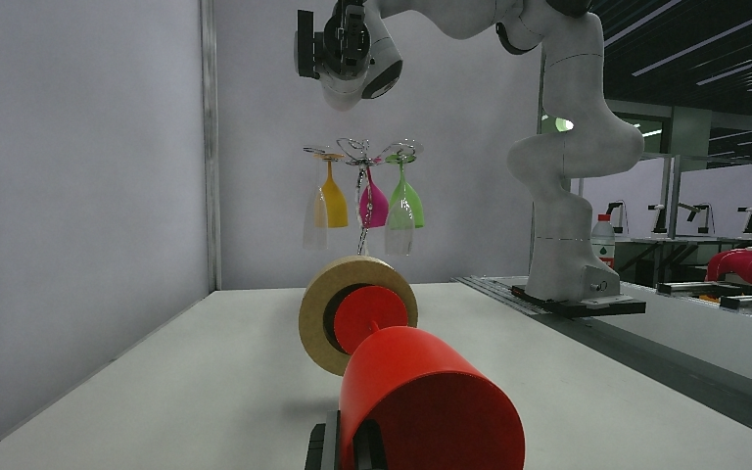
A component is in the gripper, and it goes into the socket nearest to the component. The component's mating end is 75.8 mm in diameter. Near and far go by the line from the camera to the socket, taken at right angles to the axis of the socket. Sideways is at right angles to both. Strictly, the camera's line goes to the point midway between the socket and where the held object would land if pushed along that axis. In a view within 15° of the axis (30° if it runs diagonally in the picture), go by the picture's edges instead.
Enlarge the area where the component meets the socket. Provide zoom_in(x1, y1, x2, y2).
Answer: zoom_in(230, 180, 520, 470)
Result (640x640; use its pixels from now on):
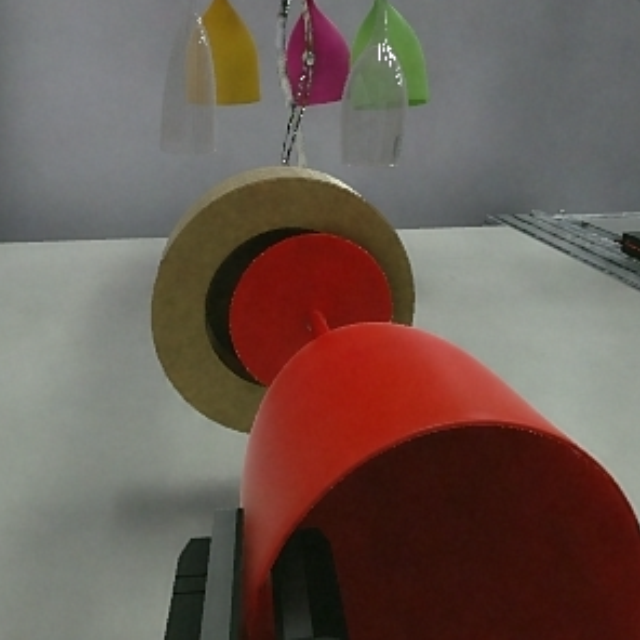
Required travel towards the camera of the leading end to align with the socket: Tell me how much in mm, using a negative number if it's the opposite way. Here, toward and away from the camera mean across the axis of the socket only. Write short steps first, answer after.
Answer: Leading end at (312, 314), socket at (288, 308)
Gap along the axis ≈ 3.5 mm
Pushed straight in, it lands at (311, 311)
Its miss has a component of 11.3 px away from the camera
Scale that way ≈ 2.04 px/mm
Offset = 11.3 / 2.04 = 5.5 mm
=> +5.5
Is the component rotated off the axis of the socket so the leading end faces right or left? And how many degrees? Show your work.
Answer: Leading end at (312, 314)
50 mm back along its center line: (334, 362)
If it were straight, that would be at (334, 365)
The difference has a component of 1.6 px right
At about 2.64 px/mm, that's 1.6 / 2.64 = 0.6 mm
Its back end leans asin(0.6 / 50) = 1° that way, so its leading end points left
=> 1° left
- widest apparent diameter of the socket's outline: 168 px
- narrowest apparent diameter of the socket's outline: 156 px
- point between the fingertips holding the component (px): (255, 567)
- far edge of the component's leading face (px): (339, 386)
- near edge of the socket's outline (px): (259, 233)
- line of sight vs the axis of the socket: 23°
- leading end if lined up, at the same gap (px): (289, 311)
